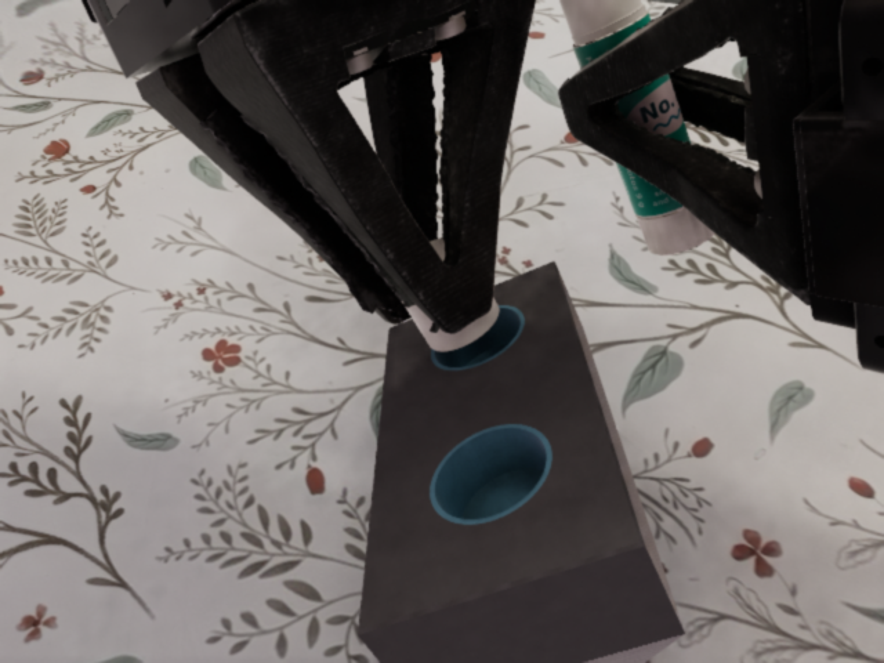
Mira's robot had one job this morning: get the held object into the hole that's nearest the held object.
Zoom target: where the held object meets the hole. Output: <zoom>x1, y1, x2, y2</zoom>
<zoom>380, 250, 540, 410</zoom>
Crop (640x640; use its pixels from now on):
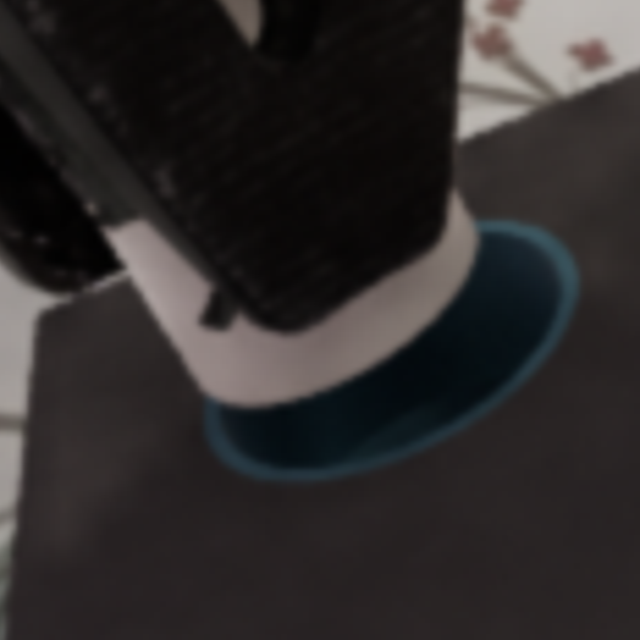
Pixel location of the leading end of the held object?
(335, 303)
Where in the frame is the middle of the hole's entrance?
(387, 345)
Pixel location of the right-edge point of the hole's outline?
(553, 259)
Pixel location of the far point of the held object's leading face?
(305, 242)
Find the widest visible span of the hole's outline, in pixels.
372 px
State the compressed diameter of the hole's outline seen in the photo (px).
186 px
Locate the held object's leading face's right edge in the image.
(473, 223)
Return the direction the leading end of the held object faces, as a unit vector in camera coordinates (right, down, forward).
[0.47, 0.77, 0.44]
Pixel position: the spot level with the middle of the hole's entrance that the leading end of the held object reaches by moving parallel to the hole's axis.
(366, 362)
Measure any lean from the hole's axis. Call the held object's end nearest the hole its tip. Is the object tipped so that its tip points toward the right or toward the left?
Its tip points toward the right.
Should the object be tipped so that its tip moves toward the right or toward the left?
Its tip should move toward the left.
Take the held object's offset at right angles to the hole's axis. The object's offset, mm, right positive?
-1.7 mm
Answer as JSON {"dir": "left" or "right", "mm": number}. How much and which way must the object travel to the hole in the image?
{"dir": "right", "mm": 1.7}
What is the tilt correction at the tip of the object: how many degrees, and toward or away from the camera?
2° away from the camera
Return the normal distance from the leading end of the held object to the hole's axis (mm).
1.8 mm
